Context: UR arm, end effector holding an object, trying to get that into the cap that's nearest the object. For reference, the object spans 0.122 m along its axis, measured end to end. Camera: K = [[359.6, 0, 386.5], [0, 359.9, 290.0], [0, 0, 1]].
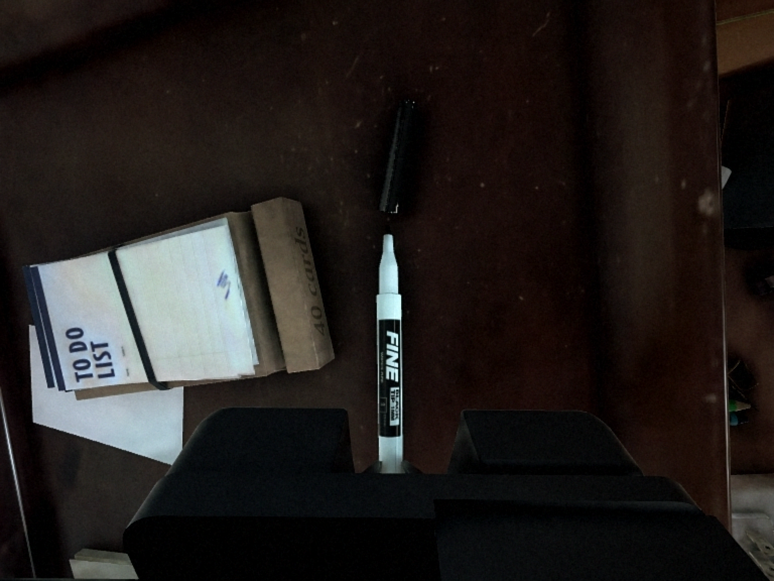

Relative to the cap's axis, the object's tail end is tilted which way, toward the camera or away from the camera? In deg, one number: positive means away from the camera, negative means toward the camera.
-20

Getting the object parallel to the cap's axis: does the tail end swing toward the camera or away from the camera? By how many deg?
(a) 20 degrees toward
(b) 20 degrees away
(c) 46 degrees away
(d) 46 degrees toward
b

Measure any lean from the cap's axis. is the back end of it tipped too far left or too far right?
right

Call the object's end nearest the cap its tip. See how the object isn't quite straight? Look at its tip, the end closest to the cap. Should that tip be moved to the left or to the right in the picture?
Right

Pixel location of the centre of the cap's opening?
(389, 212)

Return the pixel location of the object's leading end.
(387, 224)

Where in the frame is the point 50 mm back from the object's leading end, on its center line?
(389, 332)

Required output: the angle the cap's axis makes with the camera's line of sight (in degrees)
88 degrees
